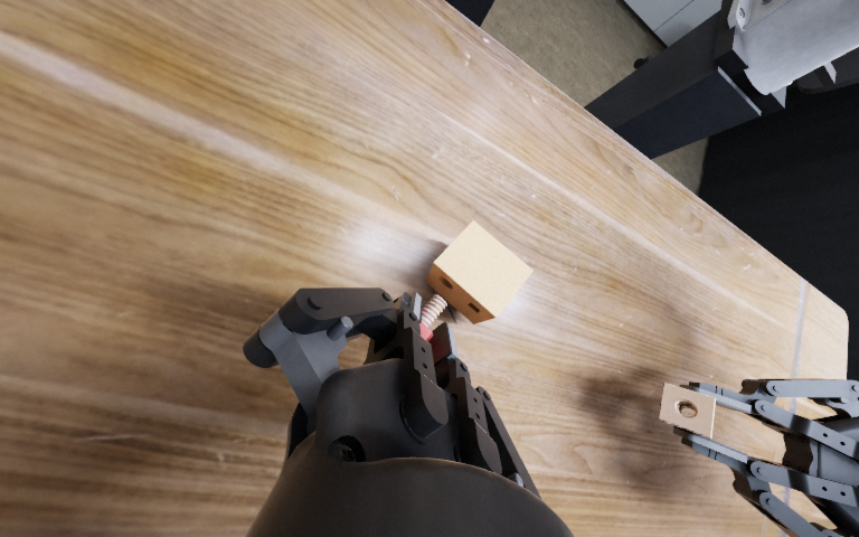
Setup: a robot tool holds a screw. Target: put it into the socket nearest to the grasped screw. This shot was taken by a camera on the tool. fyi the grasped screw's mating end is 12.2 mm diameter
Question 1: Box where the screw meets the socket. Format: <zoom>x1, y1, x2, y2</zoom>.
<zoom>390, 240, 510, 360</zoom>
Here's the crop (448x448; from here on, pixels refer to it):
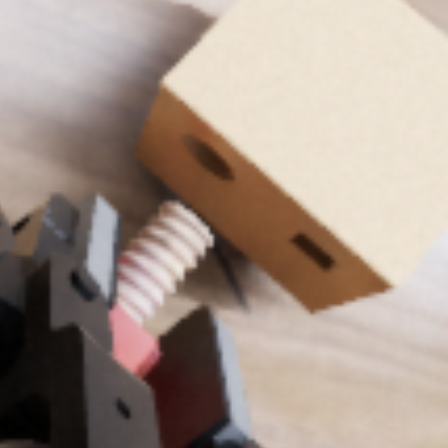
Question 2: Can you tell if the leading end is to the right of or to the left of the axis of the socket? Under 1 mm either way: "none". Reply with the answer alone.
Right
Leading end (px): (191, 221)
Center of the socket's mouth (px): (207, 157)
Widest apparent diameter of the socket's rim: 69 px
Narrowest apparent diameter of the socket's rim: 20 px
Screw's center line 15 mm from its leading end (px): (138, 281)
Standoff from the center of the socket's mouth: 11.4 mm
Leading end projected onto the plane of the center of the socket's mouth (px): (230, 177)
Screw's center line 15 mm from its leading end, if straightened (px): (138, 281)
